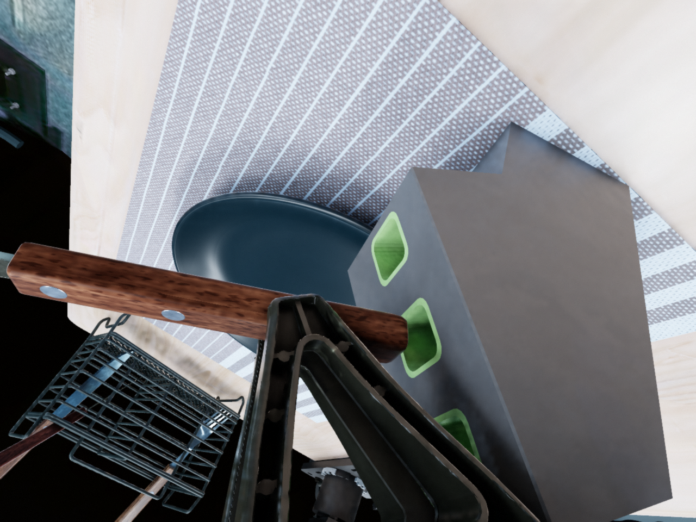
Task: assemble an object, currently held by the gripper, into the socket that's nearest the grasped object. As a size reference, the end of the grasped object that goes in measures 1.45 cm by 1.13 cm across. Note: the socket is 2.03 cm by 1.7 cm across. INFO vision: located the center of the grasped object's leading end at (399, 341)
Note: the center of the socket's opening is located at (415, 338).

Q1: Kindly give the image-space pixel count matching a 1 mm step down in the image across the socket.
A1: 3.2
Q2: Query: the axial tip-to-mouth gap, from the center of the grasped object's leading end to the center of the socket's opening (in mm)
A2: 9.6
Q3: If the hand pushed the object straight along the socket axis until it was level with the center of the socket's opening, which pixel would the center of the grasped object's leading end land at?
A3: (427, 338)
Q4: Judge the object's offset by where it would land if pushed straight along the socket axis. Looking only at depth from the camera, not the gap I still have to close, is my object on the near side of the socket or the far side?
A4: It's on the near side.
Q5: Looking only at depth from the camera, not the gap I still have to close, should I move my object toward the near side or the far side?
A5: Toward the far side.
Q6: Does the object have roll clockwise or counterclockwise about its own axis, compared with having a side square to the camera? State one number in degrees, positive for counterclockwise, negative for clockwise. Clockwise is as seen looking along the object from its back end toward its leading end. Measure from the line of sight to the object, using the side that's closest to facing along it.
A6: 26.3
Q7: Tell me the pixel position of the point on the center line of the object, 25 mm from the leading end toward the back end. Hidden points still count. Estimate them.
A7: (318, 325)
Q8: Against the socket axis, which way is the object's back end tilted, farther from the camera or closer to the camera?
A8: farther
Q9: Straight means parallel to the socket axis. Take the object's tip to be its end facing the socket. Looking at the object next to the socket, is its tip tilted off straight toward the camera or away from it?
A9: Its tip is tilted off toward the camera.
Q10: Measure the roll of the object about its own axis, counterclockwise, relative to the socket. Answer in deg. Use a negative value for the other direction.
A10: 0.0
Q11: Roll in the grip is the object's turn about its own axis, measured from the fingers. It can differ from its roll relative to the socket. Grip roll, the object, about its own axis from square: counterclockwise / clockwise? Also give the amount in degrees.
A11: 2.1 degrees clockwise
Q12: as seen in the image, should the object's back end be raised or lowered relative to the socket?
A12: it should be lowered.
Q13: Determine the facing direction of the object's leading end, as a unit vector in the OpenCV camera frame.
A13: [0.95, 0.22, 0.23]
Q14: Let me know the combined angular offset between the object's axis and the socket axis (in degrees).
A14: 16.1
